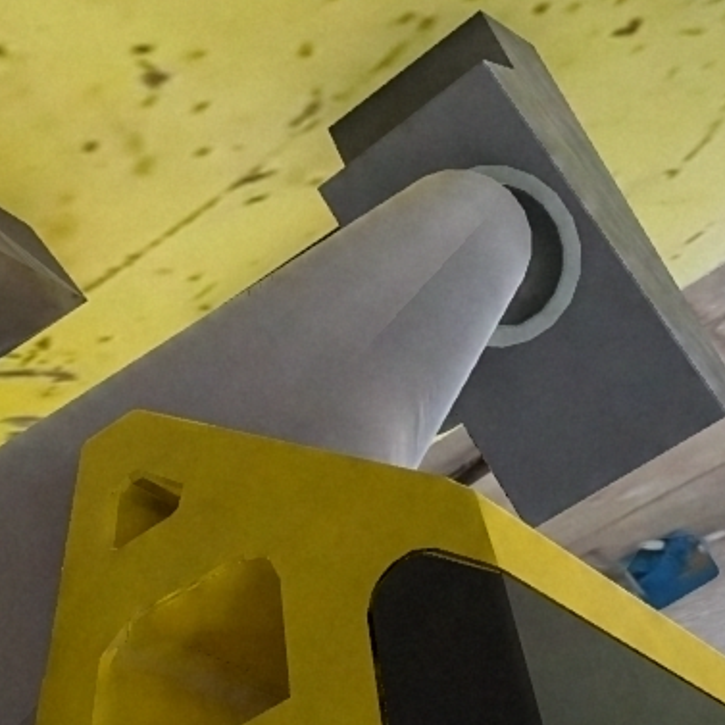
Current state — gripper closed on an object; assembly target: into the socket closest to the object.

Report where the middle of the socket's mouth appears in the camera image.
x=490, y=255

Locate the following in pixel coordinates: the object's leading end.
x=457, y=241

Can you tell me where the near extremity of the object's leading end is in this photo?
x=531, y=236

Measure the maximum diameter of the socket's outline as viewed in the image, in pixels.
147

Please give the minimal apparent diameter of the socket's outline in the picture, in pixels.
140

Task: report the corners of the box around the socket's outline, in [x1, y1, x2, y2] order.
[422, 183, 562, 329]

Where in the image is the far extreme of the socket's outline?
x=421, y=258

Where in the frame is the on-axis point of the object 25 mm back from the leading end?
x=437, y=262

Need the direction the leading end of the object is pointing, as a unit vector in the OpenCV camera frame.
[0.31, -0.11, 0.94]

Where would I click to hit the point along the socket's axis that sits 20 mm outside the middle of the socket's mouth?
x=456, y=257

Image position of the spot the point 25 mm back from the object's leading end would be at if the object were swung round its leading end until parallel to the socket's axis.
x=410, y=243

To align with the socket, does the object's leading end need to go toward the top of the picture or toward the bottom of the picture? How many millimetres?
3.2 mm down

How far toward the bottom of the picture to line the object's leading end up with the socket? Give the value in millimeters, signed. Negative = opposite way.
3.2

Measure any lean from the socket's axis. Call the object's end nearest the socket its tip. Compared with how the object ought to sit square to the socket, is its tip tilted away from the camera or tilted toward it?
Away from the camera

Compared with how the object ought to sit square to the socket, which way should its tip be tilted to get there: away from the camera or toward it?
Toward it

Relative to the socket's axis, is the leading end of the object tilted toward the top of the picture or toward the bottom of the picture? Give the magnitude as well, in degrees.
9 deg up

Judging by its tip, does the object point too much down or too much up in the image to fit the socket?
up

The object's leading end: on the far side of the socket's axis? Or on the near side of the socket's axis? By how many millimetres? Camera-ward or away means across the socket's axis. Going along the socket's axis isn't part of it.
4.7 mm to the far side

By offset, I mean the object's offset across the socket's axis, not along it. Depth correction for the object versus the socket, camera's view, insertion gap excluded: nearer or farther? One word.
nearer

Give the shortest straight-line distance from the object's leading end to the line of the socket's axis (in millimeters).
5.6

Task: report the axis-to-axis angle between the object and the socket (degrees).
15
